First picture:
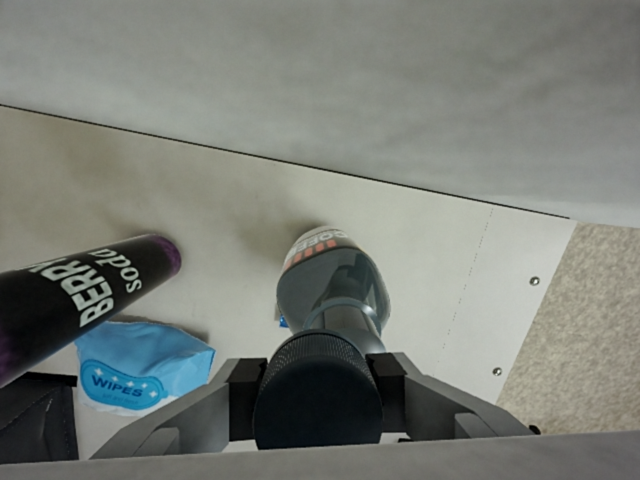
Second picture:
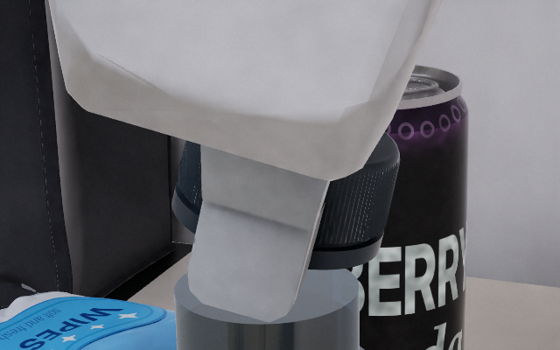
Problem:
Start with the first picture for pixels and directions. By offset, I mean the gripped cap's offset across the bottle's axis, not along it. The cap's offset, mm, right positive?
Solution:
-13 mm
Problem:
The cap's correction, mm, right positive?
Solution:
13 mm
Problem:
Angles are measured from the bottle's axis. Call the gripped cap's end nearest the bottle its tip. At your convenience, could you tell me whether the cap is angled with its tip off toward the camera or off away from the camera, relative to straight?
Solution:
Away
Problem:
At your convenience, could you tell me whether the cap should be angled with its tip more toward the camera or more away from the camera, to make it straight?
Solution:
Toward
